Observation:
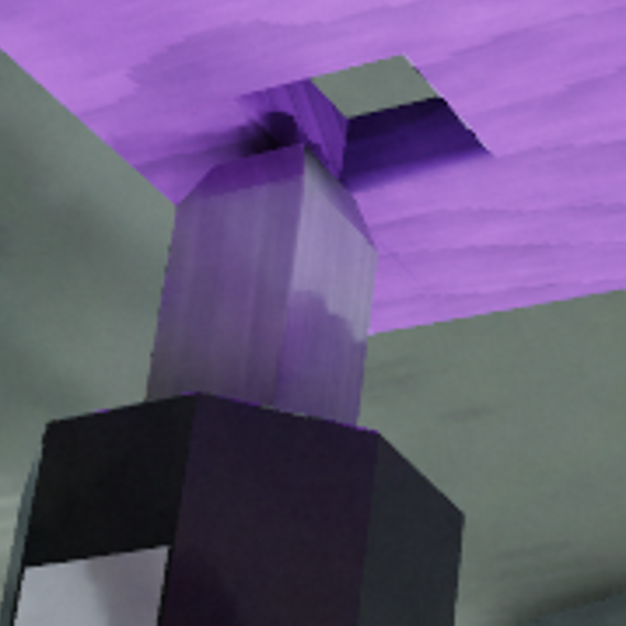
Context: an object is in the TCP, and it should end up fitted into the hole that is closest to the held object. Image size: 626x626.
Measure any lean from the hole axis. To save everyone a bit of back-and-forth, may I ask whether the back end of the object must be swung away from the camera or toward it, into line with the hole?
Away
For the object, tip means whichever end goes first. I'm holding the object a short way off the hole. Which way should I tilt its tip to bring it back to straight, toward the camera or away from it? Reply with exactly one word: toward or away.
toward
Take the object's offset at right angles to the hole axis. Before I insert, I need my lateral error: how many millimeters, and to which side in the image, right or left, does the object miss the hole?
5 mm, left
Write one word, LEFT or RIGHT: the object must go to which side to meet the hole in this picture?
RIGHT
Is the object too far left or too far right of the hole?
left
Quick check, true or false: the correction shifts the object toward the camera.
True
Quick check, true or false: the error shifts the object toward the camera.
False
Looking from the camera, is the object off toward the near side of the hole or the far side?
Far side
